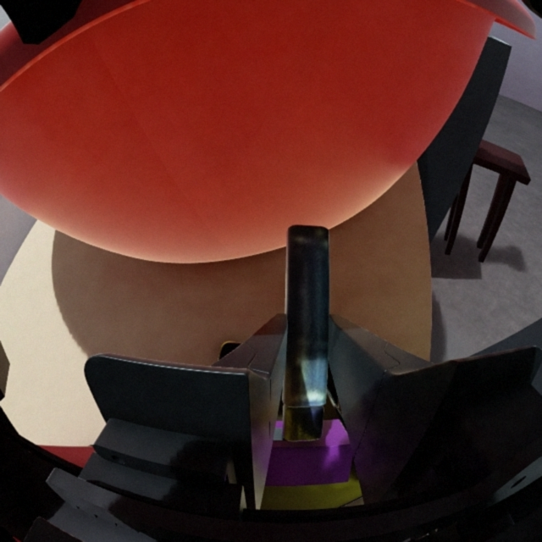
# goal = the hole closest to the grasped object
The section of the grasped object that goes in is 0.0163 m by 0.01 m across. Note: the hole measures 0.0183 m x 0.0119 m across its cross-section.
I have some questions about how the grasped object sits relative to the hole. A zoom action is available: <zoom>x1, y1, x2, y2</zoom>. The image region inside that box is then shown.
<zoom>210, 310, 400, 500</zoom>
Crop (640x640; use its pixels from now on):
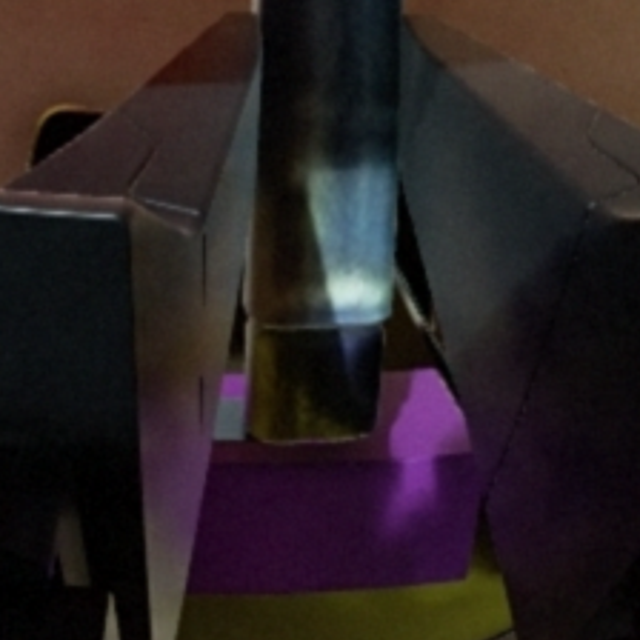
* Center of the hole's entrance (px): (256, 419)
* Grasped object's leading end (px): (309, 429)
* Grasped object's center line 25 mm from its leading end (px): (319, 248)
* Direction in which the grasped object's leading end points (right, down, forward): [-0.03, 0.99, -0.16]
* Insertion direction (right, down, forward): [-0.02, 0.99, -0.12]
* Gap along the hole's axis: 4 mm
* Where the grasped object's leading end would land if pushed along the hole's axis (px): (307, 455)
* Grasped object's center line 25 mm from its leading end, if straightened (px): (319, 250)
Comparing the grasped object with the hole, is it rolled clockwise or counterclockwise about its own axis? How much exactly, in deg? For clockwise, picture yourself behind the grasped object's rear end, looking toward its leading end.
3.6° counterclockwise
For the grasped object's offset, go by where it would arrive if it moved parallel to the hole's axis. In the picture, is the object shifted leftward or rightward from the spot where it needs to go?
It's shifted rightward.
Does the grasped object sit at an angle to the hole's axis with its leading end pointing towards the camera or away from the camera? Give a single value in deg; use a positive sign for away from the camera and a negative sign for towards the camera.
-2.5
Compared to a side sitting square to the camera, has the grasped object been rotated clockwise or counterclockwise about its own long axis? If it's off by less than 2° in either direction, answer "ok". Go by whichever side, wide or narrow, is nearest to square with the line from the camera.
Counterclockwise
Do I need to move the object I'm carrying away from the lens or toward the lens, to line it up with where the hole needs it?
I need to move it away from the lens.
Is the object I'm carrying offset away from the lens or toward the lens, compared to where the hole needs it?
It's offset toward the lens.
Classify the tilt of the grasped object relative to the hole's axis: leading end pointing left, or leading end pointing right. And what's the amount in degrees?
0.1° right
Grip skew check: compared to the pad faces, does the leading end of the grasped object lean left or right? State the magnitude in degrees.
0.0°
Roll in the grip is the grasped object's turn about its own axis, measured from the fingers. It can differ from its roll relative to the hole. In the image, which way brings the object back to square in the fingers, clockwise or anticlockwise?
clockwise
